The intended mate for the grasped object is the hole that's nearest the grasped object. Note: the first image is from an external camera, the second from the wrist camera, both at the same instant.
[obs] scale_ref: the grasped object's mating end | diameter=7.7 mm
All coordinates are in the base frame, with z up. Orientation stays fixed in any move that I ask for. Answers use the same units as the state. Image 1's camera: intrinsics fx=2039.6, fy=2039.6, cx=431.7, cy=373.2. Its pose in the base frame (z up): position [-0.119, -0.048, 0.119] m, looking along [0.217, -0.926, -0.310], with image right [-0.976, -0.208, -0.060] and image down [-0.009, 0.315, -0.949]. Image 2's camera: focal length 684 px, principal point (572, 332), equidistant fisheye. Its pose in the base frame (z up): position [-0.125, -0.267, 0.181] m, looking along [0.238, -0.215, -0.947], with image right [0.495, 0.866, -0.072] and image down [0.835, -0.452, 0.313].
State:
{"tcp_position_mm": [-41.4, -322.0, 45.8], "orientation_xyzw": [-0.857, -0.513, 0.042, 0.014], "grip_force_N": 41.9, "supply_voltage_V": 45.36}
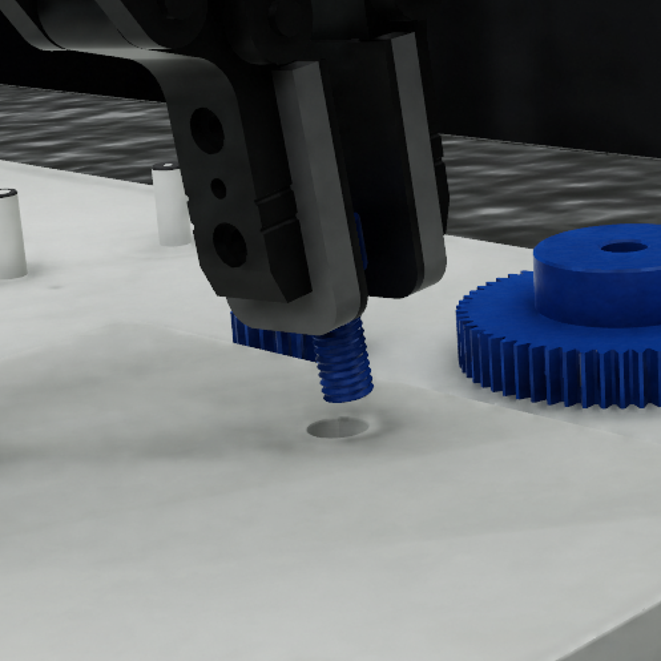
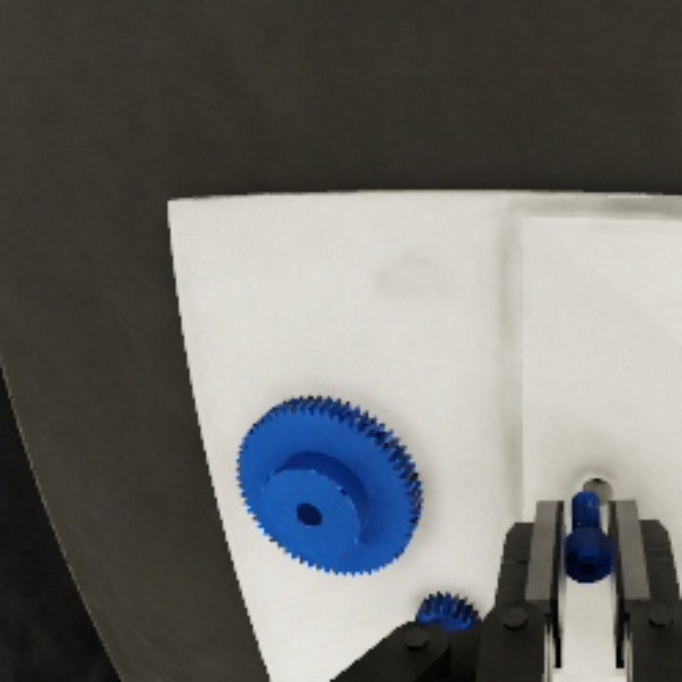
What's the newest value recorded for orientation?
[-0.857, -0.513, 0.042, 0.014]
